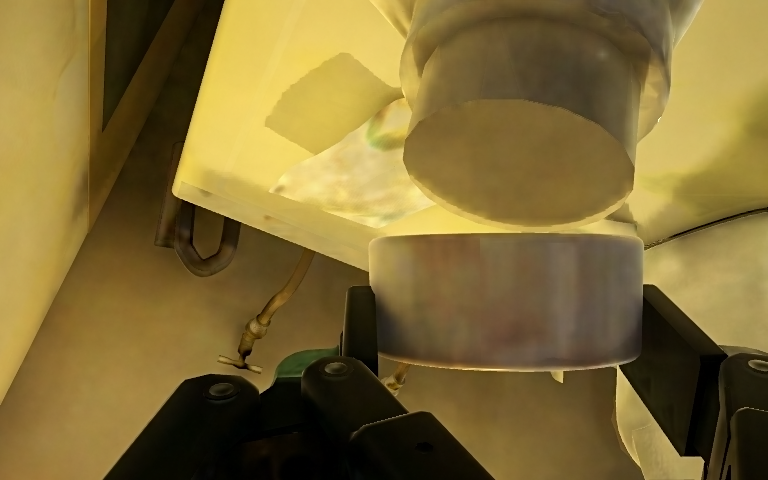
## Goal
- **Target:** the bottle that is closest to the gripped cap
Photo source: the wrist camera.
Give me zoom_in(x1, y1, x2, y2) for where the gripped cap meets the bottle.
zoom_in(318, 0, 768, 450)
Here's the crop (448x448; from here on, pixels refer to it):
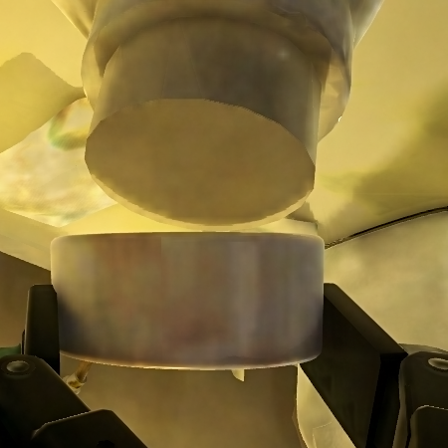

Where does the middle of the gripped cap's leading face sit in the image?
[182, 236]

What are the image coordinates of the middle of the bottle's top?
[194, 174]

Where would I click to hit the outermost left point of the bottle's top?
[83, 157]

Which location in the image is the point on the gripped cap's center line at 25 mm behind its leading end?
[183, 344]

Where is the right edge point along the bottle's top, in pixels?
[312, 192]

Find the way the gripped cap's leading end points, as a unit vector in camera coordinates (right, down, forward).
[0.00, -1.00, 0.03]

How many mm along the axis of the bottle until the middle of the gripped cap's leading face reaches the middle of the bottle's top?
17.4 mm

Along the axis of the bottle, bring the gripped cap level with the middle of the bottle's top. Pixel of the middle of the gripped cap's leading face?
[193, 174]

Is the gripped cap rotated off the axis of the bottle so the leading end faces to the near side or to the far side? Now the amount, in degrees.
near side, 27°

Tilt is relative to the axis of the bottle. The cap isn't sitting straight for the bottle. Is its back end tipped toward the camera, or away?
Away
